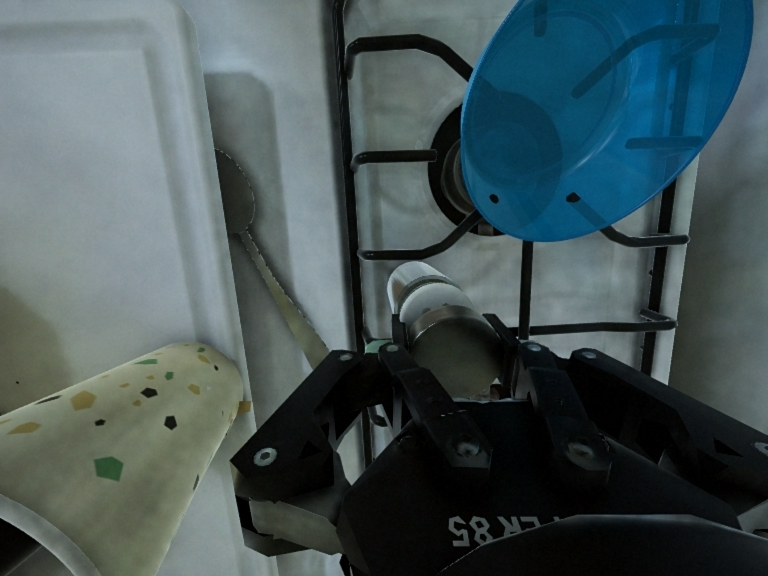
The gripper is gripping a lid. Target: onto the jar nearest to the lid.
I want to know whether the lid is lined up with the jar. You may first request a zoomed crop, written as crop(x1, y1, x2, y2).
crop(360, 240, 570, 450)
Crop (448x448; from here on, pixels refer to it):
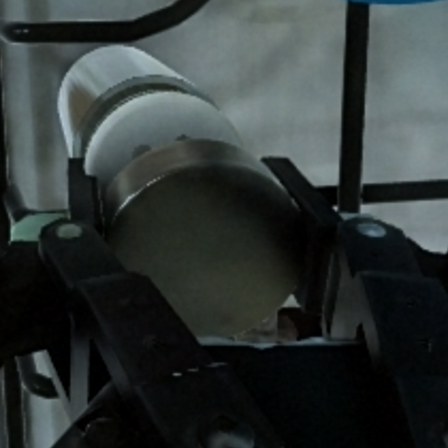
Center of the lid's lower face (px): (190, 225)
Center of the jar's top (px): (168, 177)
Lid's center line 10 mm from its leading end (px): (200, 248)
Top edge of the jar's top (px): (171, 95)
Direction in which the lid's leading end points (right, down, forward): [-0.01, -0.32, 0.95]
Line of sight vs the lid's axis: 32°
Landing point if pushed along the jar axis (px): (183, 215)
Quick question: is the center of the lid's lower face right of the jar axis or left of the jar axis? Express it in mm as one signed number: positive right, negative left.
4.0
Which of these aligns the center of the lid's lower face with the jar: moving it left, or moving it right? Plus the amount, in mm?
4.0 mm left
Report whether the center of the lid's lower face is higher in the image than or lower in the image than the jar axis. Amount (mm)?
9.5 mm lower
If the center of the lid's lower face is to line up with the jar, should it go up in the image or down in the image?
Up
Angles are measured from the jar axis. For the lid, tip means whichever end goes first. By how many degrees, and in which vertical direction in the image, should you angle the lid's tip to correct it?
7° down
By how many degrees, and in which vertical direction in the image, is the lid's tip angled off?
7° up
